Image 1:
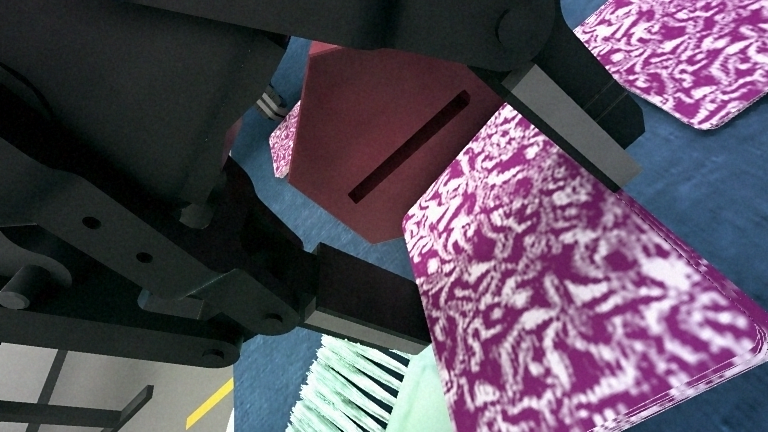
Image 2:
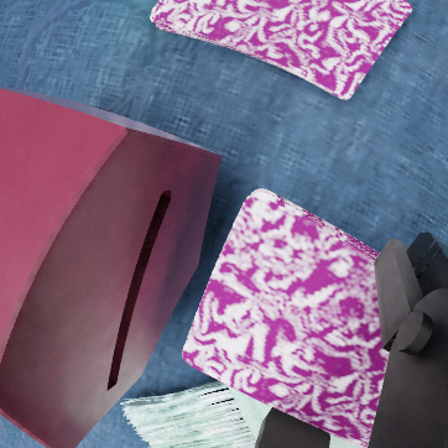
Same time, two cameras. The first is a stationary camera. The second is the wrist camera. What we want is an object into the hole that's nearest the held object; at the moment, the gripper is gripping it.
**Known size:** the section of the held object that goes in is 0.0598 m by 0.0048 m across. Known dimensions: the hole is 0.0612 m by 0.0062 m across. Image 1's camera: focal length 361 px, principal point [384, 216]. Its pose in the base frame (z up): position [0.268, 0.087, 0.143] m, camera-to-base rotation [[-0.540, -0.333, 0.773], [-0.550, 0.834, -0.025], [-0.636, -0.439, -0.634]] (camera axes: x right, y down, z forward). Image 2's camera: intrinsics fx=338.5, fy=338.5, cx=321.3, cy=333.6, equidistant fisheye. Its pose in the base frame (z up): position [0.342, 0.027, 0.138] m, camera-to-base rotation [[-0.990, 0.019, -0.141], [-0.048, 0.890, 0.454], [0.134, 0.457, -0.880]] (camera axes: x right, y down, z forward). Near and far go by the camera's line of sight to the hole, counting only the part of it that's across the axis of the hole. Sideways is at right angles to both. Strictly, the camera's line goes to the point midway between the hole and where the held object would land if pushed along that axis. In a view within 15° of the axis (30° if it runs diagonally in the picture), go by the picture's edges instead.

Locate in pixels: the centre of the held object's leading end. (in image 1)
[453, 167]

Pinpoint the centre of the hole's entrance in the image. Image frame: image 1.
[405, 150]

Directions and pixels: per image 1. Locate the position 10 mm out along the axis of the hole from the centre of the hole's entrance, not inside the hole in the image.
[410, 162]

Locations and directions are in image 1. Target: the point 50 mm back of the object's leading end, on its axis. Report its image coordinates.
[508, 268]

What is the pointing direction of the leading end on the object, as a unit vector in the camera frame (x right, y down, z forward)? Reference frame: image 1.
[-0.12, -0.60, 0.79]

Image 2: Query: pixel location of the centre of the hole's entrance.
[130, 303]

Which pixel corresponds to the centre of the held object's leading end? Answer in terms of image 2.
[207, 283]

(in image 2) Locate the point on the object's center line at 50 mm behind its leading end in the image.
[368, 368]

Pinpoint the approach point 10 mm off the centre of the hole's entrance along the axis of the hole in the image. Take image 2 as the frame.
[161, 320]

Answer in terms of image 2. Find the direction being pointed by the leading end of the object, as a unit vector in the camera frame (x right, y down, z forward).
[-0.87, -0.46, -0.19]

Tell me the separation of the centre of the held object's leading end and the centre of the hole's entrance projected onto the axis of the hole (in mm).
15 mm

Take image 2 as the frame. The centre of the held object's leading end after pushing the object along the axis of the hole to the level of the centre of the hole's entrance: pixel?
[160, 258]

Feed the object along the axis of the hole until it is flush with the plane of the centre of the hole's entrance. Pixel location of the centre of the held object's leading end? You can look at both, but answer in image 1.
[443, 149]

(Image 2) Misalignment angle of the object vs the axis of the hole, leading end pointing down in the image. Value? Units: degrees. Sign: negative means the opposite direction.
0

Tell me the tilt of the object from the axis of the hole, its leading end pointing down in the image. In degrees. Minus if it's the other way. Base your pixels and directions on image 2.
0

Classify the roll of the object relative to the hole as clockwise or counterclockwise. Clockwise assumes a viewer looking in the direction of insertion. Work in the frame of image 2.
counterclockwise

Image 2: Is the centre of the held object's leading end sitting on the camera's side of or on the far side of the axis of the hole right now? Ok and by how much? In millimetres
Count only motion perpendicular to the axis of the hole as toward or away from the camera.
far side, 4 mm

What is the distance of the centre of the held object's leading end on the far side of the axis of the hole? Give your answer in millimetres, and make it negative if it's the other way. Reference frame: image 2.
4

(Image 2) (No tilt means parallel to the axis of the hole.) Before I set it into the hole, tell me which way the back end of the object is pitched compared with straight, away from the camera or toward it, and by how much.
Away from the camera by 3°

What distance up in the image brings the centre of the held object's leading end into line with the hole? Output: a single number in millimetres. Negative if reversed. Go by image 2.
-14

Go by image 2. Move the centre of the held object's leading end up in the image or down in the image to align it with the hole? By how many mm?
down, 14 mm
